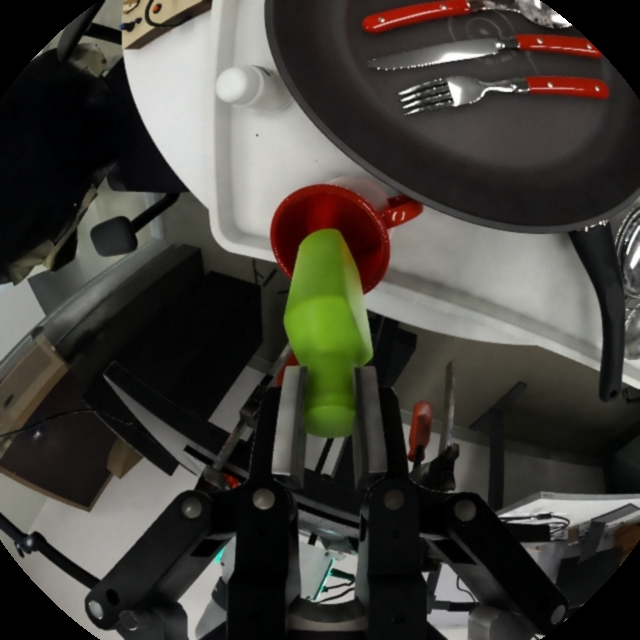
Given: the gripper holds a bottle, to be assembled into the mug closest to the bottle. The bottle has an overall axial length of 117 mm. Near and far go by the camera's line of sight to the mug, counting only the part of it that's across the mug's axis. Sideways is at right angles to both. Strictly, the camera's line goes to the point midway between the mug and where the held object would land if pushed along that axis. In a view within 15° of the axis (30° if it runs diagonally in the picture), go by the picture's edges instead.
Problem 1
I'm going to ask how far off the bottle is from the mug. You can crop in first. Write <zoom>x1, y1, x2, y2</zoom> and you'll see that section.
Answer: <zoom>160, 90, 540, 470</zoom>
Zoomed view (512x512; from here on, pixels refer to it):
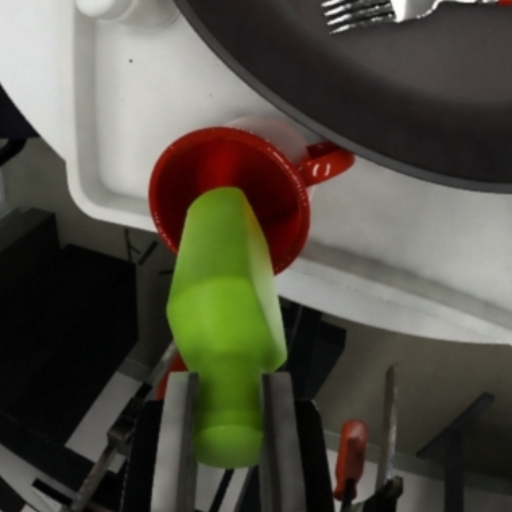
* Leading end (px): [229, 228]
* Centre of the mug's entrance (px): [222, 213]
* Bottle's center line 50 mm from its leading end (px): [229, 286]
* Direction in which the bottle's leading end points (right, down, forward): [0.03, -0.62, 0.78]
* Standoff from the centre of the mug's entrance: 14.9 mm
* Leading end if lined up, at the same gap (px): [212, 225]
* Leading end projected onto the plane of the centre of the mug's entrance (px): [238, 216]
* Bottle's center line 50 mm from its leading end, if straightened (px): [187, 285]
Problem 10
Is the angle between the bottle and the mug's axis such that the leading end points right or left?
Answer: Left
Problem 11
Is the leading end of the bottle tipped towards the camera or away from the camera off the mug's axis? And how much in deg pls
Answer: Away, 12°
